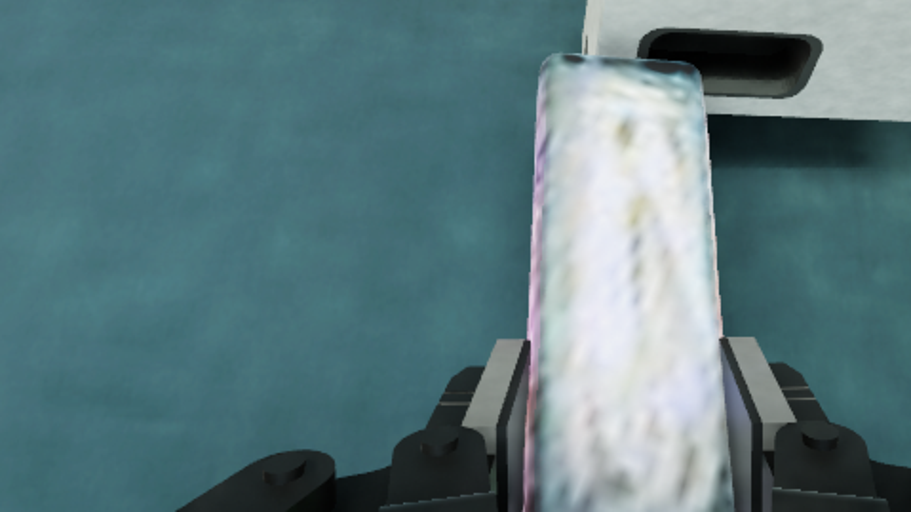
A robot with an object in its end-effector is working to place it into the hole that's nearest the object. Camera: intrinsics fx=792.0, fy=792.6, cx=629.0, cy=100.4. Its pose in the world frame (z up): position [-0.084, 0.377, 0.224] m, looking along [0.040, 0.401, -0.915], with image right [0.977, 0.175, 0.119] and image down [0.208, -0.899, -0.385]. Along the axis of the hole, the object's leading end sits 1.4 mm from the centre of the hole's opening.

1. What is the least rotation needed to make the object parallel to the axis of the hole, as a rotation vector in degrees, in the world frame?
[-3, 0, 0]
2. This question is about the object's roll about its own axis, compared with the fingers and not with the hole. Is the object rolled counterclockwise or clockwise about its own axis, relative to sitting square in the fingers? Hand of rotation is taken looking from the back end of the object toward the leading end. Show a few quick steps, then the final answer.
Across its leading end, its midline runs from [544, 70] to [688, 78]
Square in the fingers, that would run from [544, 75] to [689, 73]
So it's rolled about 7° clockwise
Final answer: clockwise
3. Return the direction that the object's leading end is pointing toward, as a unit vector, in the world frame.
[-0.17, 0.96, -0.23]
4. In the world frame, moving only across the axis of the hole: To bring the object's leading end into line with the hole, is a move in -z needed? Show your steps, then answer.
Move right ≈ 26.3 mm, along [0.95, 0.24, 0.21]
Move away from the camera ≈ 2.4 mm, along [0.27, -0.23, -0.94]
z: 26.3 × 0.21 + 2.4 × -0.94 = 3.3 mm
Final answer: no
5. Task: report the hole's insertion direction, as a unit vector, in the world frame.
[-0.18, 0.94, -0.28]
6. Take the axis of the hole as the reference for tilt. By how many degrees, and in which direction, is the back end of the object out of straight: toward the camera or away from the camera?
3°, away from the camera
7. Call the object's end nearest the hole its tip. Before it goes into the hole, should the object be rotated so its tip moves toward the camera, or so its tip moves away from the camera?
It should be rotated so its tip moves away from the camera.
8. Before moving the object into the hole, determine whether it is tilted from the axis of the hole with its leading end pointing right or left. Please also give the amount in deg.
right, 1°
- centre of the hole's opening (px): [726, 65]
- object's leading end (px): [617, 74]
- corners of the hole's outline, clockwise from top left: [652, 30], [816, 39], [791, 95], [640, 89]
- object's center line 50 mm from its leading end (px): [622, 268]
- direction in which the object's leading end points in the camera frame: [-0.03, -0.81, 0.59]
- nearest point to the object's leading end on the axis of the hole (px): [726, 69]
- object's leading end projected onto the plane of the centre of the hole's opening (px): [617, 70]
